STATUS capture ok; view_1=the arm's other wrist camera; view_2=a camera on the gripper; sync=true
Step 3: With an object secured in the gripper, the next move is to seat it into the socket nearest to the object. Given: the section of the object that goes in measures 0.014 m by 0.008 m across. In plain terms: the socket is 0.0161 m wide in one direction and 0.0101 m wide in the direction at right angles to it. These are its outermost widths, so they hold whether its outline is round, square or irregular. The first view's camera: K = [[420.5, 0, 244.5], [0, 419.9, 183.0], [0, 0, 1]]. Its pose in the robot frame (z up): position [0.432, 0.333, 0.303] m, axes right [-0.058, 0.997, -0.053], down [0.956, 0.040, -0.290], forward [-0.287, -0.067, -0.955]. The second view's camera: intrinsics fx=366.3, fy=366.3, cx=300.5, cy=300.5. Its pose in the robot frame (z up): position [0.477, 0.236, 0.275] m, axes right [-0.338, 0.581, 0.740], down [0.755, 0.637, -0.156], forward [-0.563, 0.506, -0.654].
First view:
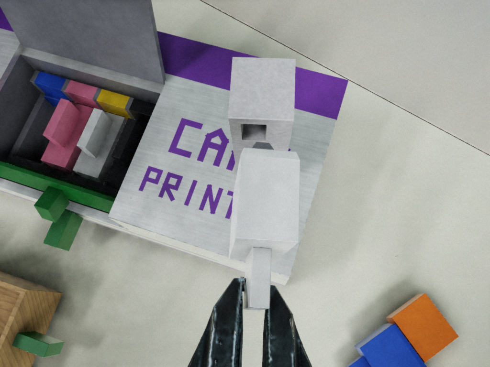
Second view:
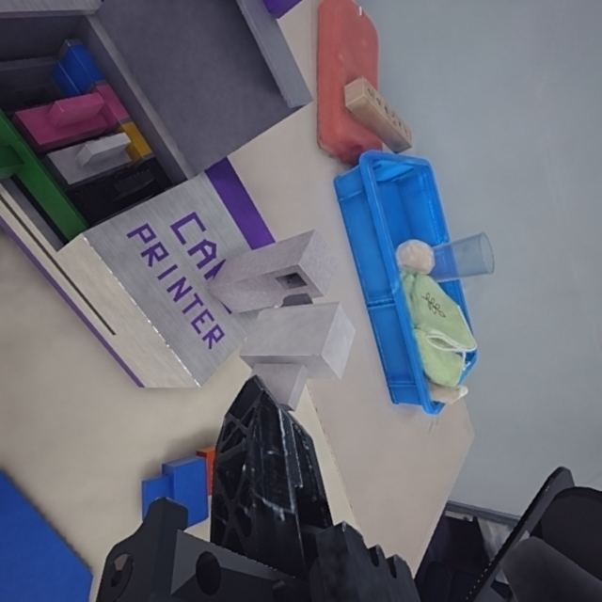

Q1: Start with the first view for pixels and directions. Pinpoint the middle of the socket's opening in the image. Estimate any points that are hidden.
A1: (253, 132)
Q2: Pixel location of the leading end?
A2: (260, 147)
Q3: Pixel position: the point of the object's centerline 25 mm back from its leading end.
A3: (257, 211)
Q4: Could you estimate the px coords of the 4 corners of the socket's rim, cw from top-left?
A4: (240, 123), (266, 124), (265, 140), (242, 139)
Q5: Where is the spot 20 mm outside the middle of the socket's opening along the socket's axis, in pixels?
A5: (251, 179)
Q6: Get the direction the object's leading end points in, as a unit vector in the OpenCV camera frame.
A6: [0.06, -0.95, 0.31]
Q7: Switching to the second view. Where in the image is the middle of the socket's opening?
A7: (290, 281)
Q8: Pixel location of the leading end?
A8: (300, 297)
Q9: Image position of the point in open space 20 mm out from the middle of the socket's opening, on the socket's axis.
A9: (276, 310)
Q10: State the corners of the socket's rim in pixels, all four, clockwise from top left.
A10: (274, 277), (296, 272), (307, 285), (285, 290)
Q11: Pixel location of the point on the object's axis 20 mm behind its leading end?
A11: (287, 328)
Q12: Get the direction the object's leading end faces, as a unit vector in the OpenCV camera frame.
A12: [0.32, -0.75, 0.57]
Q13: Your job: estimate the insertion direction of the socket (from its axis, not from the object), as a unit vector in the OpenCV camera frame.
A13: [0.34, -0.75, 0.56]
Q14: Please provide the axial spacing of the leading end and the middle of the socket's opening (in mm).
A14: 10
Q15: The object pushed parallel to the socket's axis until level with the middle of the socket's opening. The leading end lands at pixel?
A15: (307, 282)
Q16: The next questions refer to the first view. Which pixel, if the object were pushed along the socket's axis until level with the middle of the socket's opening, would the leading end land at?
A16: (262, 123)
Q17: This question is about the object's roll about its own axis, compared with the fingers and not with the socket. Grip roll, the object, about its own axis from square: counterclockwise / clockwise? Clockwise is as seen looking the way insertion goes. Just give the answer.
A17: clockwise
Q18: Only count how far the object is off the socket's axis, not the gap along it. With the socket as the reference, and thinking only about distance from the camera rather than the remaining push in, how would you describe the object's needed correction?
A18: Further from the camera
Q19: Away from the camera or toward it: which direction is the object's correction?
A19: Away from the camera.
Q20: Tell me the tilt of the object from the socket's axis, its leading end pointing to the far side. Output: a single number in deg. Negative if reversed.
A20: 1
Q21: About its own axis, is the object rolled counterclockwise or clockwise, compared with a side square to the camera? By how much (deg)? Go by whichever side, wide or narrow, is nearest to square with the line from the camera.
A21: 6° clockwise
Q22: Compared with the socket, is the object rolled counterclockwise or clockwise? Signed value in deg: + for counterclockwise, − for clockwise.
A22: -6
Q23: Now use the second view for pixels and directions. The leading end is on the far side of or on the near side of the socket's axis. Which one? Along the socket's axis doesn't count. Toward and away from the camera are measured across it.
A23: near side
